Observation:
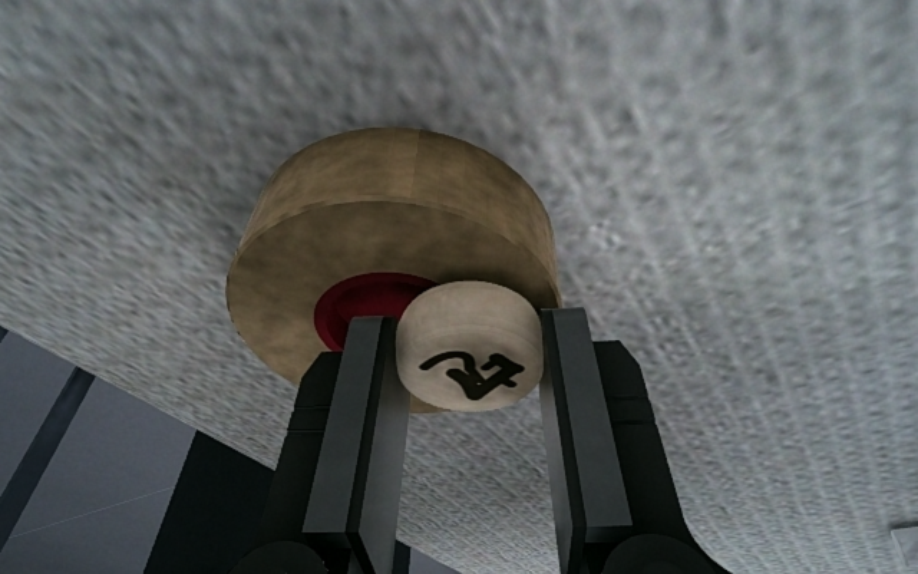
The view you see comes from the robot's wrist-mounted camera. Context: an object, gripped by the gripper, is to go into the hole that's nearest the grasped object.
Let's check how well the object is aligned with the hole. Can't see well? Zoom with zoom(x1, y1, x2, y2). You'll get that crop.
zoom(210, 0, 780, 570)
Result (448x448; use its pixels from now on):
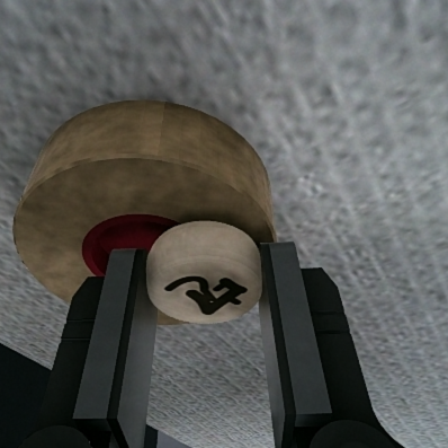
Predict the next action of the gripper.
Shift the object 13.3 mm left and 9.0 mm away from the camera. Then push it straight in.
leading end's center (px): (204, 253)
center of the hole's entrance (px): (146, 258)
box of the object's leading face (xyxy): [150, 217, 258, 285]
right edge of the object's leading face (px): (257, 257)
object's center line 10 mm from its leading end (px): (204, 291)
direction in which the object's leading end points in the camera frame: [0.02, -0.74, 0.67]
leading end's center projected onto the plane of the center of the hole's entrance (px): (205, 238)
